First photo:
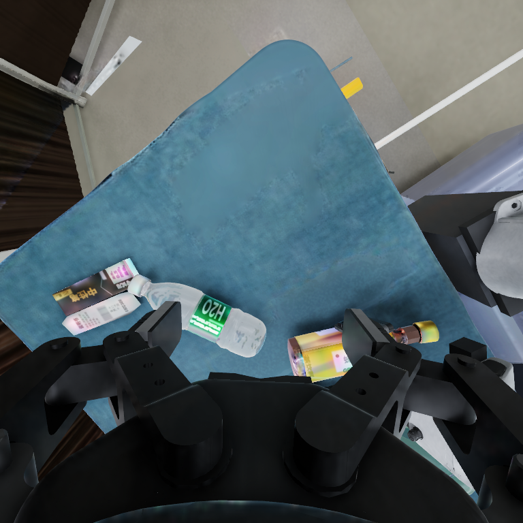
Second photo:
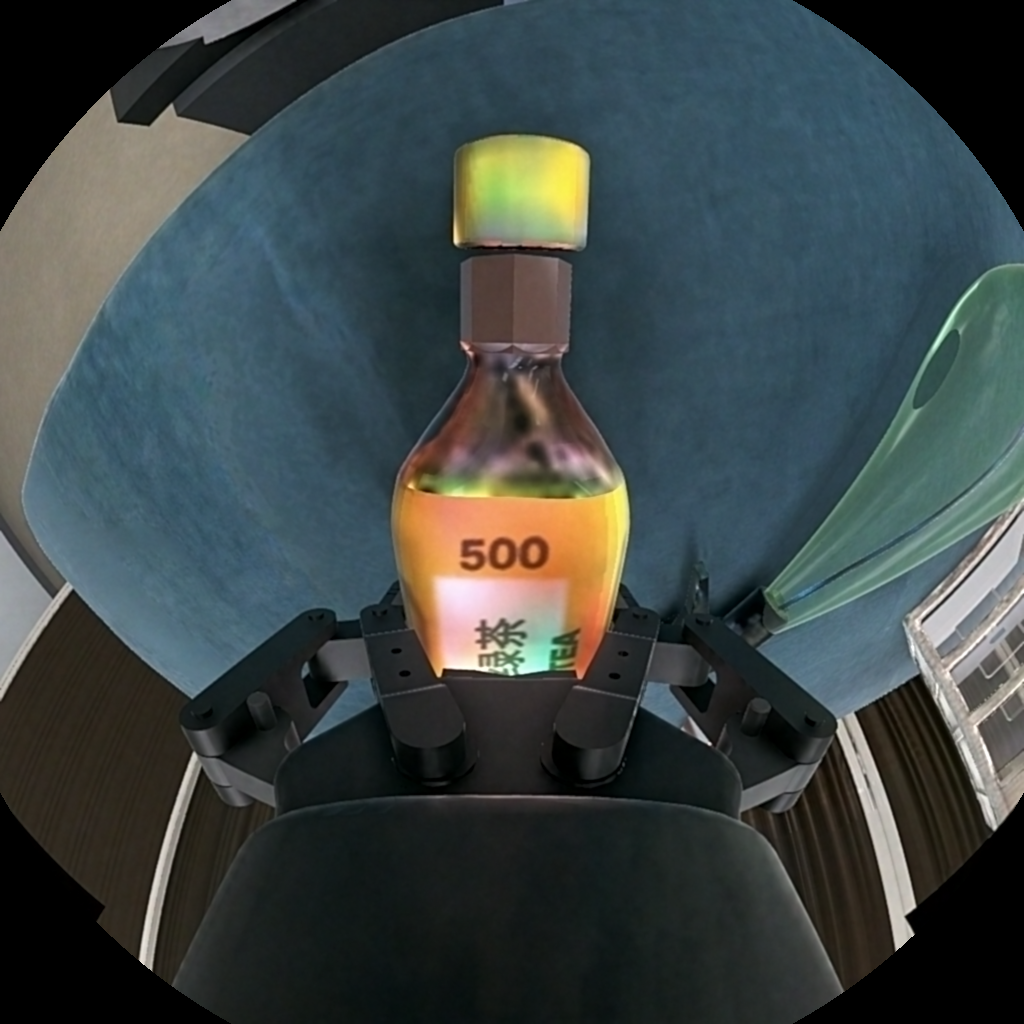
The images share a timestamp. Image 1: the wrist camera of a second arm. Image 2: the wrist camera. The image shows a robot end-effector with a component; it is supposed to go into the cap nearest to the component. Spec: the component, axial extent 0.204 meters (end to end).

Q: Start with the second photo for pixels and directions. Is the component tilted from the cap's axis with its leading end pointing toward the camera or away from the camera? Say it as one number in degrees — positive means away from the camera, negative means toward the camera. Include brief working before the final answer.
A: Leading end at (516, 262)
50 mm back along its center line: (512, 448)
If it were straight, that would be at (511, 438)
The difference has a component of 11.2 px toward the camera
At about 1.53 px/mm, that's 11.2 / 1.53 = 7.3 mm
Its tail end leans asin(7.3 / 50) = 8° that way, so its leading end points away from the camera
=> 8
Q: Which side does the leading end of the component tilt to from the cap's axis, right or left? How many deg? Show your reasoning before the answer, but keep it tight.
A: Leading end at (516, 262)
50 mm back along its center line: (512, 448)
If it were straight, that would be at (511, 438)
The difference has a component of 0.9 px right
At about 3.53 px/mm, that's 0.9 / 3.53 = 0.3 mm
Its tail end leans asin(0.3 / 50) = 0° that way
=> 0°
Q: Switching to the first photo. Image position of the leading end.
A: (414, 333)
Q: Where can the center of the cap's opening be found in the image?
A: (416, 333)
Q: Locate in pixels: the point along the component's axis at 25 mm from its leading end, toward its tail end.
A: (399, 336)
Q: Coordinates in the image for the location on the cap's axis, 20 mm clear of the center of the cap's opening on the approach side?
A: (403, 334)
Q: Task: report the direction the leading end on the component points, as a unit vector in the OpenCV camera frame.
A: [0.98, -0.20, 0.06]
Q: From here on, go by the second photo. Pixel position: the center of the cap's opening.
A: (519, 247)
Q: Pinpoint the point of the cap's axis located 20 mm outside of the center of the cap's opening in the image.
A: (517, 321)
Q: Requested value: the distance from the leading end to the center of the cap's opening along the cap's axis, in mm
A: 4.0 mm
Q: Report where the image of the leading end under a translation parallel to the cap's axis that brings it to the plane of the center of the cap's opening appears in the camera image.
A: (516, 247)
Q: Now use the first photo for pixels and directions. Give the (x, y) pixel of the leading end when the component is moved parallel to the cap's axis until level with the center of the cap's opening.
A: (417, 333)
